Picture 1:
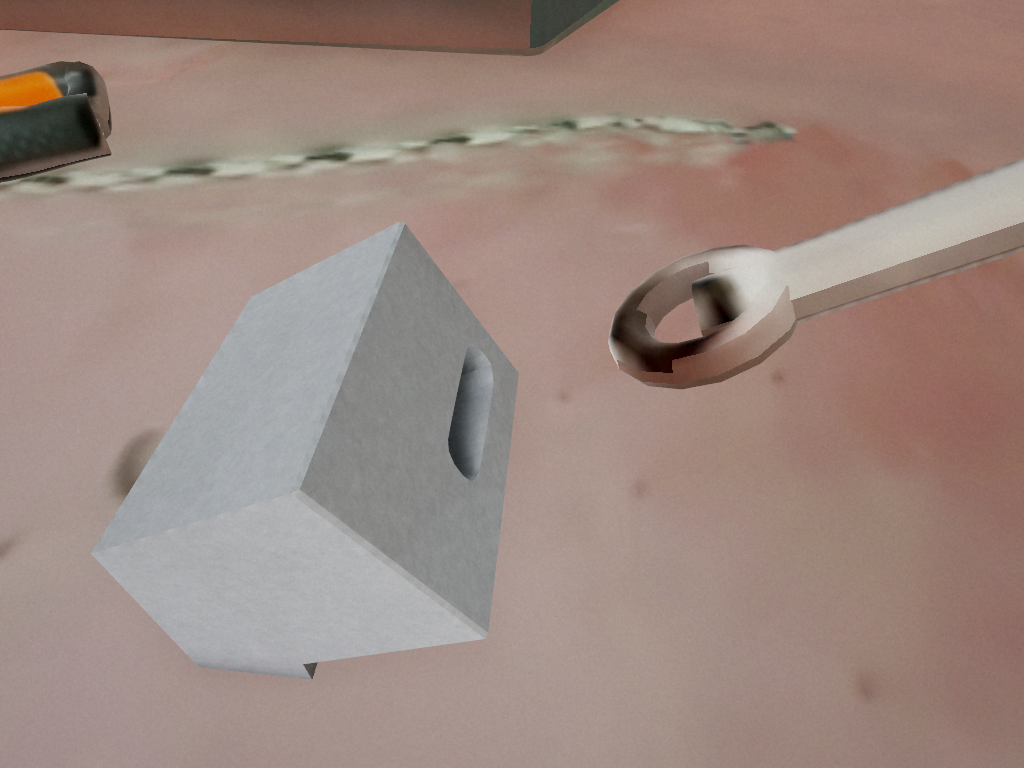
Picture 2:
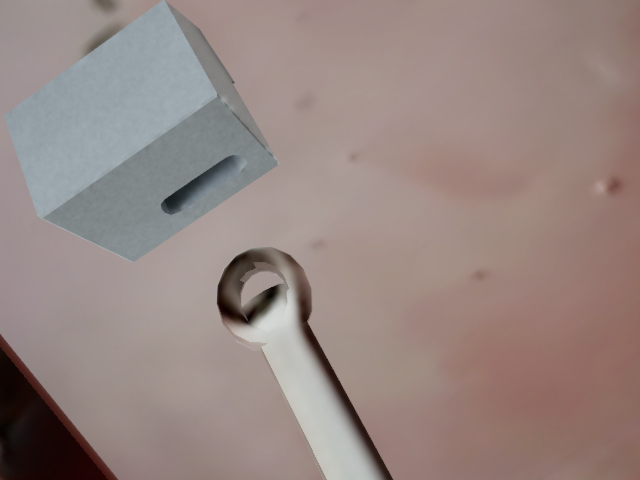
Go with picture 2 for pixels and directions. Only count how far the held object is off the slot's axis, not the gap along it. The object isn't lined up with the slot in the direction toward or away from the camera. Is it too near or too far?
Too near
